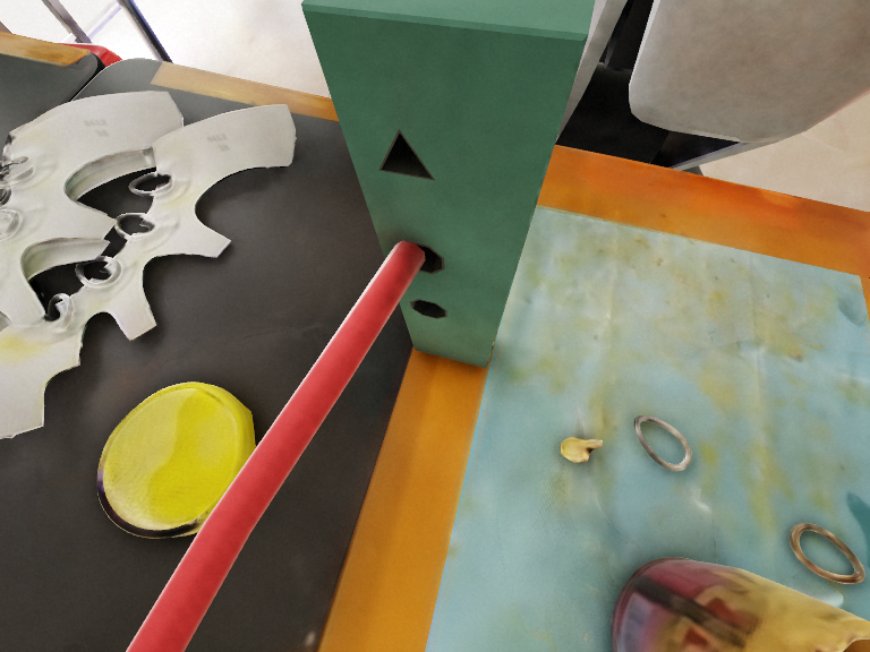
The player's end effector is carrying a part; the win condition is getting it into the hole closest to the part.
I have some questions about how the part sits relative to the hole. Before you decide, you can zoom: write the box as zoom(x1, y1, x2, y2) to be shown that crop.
zoom(310, 180, 480, 350)
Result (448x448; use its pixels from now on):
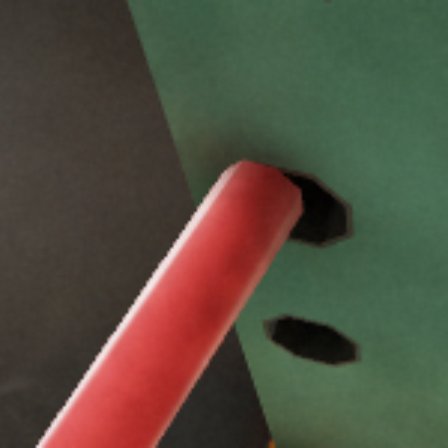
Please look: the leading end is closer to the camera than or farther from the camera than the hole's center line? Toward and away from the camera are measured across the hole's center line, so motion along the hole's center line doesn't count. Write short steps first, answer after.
Leading end at (266, 187), hole at (289, 207)
Gap along the axis ≈ 1.1 mm
Pushed straight in, it lands at (269, 179)
Its miss has a component of 19.6 px closer to the camera
Scale that way ≈ 4.77 px/mm
Offset = 19.6 / 4.77 = 4.1 mm
=> Closer
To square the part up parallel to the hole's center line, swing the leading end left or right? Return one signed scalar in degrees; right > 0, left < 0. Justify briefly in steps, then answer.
Leading end at (266, 187)
20 mm back along its center line: (178, 343)
If it were straight, that would be at (205, 353)
The difference has a component of 30.0 px left
At about 10.24 px/mm, that's 30.0 / 10.24 = 2.9 mm
Its tail end leans asin(2.9 / 20) = 8° that way, so its leading end points right
=> -8
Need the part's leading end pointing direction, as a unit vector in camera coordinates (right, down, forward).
[0.41, -0.84, 0.35]
